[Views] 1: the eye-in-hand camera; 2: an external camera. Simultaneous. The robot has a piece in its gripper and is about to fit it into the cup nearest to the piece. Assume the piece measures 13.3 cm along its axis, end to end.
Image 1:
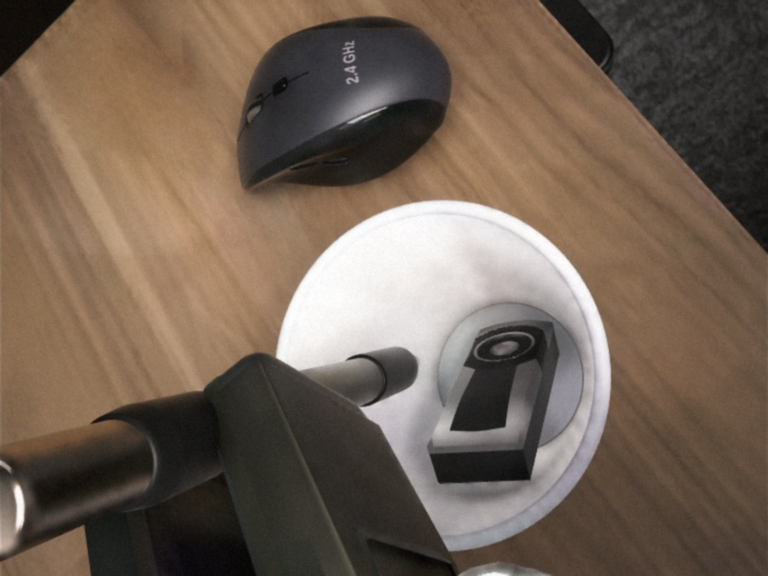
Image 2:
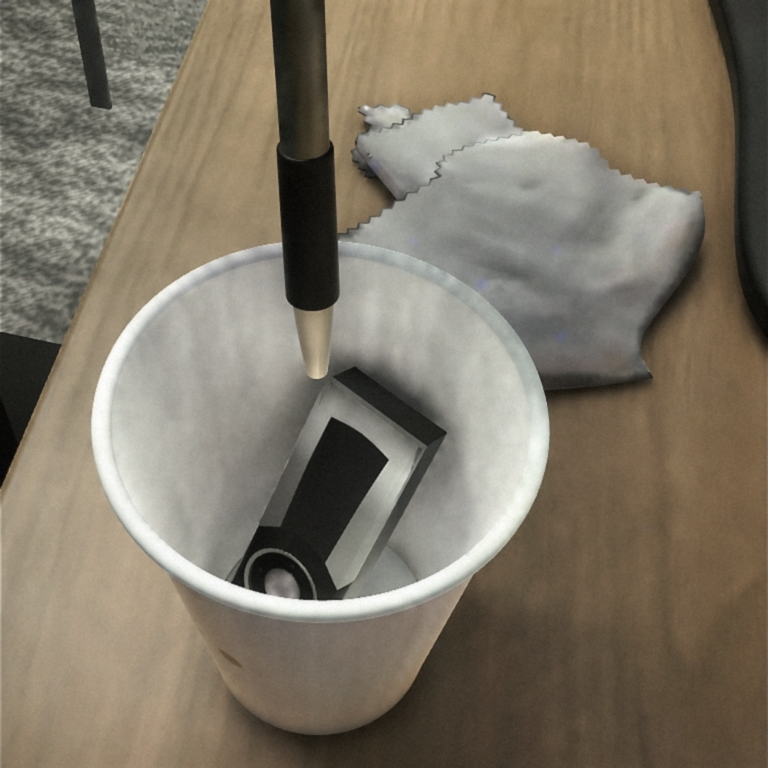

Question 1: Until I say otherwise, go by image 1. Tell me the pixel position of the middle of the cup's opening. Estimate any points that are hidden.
(426, 369)

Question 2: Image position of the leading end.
(412, 363)

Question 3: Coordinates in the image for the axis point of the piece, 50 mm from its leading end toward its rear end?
(358, 381)

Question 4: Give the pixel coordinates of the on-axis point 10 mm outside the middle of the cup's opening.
(412, 368)

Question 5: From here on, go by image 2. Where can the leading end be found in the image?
(316, 371)

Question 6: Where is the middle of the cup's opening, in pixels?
(322, 404)

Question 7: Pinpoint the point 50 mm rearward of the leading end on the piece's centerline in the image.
(304, 138)

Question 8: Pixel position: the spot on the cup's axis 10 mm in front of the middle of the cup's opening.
(323, 374)

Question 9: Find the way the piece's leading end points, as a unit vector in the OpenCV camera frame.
[0.00, 0.72, 0.69]

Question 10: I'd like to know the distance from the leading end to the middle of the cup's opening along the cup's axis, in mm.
11.6 mm

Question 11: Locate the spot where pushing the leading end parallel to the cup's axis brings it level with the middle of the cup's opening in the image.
(316, 406)

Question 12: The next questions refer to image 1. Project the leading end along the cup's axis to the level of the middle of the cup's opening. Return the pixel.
(427, 364)

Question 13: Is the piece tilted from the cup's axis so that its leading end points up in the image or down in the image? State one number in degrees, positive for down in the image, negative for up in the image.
-5

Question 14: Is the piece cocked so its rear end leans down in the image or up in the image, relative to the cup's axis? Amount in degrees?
Down, 5 deg

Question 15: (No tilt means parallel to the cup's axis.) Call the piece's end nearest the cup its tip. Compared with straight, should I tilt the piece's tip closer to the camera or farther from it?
Closer to the camera.

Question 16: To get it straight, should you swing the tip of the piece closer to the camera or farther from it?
closer

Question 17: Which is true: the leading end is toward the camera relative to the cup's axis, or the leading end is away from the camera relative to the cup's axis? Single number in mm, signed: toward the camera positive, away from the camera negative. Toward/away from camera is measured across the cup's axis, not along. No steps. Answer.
0.3

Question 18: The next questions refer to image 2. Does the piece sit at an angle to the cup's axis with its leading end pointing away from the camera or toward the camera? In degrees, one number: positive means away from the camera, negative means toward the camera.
-10

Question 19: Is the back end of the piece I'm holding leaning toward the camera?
No.
